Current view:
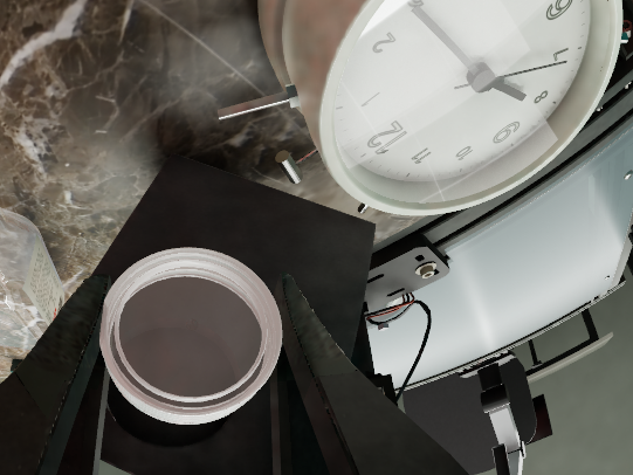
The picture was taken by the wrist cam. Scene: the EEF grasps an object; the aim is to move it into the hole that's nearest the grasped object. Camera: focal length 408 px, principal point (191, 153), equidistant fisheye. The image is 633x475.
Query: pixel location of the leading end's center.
(187, 344)
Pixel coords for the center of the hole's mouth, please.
(171, 380)
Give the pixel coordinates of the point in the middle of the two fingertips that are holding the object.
(189, 294)
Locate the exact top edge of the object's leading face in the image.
(187, 273)
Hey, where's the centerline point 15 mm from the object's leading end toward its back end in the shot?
(191, 325)
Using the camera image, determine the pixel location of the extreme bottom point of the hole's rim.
(170, 447)
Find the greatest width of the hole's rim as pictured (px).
139 px
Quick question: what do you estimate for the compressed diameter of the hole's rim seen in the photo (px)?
129 px
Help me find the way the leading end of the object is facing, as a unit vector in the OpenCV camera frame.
[-0.07, 0.69, 0.72]
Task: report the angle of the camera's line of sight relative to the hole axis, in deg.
13 degrees
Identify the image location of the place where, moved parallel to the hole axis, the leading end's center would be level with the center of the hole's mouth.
(183, 371)
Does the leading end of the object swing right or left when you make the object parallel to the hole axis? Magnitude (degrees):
right, 1 degree
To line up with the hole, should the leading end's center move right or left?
left
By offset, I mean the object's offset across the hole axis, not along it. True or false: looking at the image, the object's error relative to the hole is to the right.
True
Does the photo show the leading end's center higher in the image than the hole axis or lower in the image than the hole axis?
higher
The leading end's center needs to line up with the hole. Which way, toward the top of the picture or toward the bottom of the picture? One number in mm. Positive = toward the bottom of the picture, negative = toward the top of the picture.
+3.0
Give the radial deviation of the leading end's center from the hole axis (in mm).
4.6 mm
